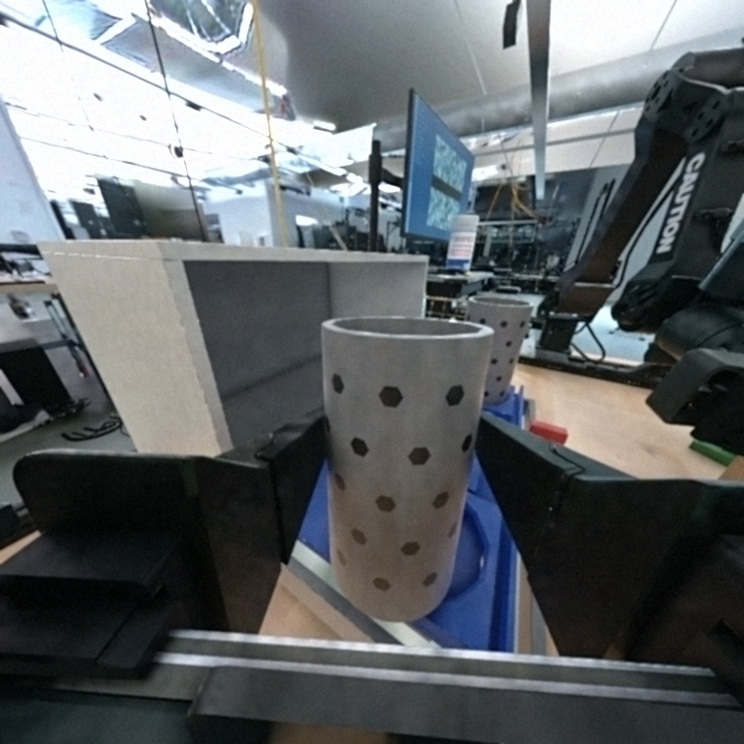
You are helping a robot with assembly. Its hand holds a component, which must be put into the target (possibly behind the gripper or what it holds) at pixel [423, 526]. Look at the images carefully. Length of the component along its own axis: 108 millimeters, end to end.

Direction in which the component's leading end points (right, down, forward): [-0.02, 0.95, 0.30]
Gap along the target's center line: 5.6 mm
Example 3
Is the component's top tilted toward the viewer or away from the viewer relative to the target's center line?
Away
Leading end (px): [390, 547]
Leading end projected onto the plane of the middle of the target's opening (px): [390, 554]
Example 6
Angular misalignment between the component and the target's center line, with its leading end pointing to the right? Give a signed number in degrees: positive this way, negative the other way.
2
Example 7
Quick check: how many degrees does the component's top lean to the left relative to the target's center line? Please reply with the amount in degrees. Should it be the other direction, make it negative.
2
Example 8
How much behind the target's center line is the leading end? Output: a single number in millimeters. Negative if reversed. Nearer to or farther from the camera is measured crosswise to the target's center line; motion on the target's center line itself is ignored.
-19.1
